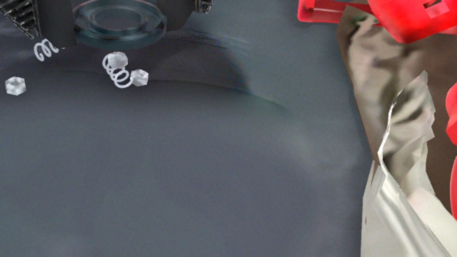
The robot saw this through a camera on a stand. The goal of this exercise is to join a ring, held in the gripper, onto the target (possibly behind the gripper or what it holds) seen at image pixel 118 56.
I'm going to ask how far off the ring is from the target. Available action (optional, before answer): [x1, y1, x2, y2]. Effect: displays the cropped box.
[20, 0, 180, 160]
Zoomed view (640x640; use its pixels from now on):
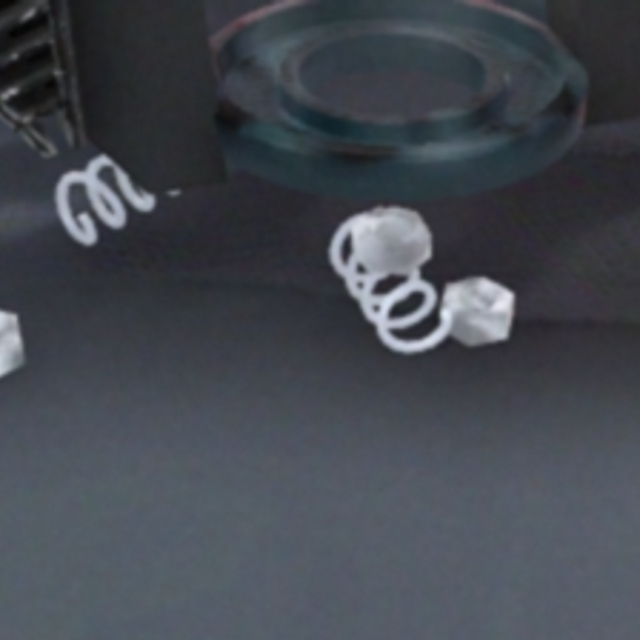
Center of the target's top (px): [392, 226]
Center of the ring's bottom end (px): [394, 109]
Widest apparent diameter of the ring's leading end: 383 px
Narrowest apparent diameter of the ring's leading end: 171 px
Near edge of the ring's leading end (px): [395, 202]
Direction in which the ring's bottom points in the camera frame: [-0.09, 0.79, 0.60]
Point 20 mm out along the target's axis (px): [391, 99]
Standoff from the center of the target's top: 17.9 mm
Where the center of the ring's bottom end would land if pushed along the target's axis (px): [396, 223]
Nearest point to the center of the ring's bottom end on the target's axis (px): [391, 113]
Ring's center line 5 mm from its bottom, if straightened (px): [394, 76]
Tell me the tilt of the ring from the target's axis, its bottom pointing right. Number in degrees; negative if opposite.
1
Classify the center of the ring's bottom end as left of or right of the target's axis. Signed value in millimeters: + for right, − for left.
0.4
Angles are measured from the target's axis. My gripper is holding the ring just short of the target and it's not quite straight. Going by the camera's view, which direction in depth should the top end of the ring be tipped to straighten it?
Toward the camera
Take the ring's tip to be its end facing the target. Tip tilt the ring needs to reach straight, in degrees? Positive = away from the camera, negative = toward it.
+9°
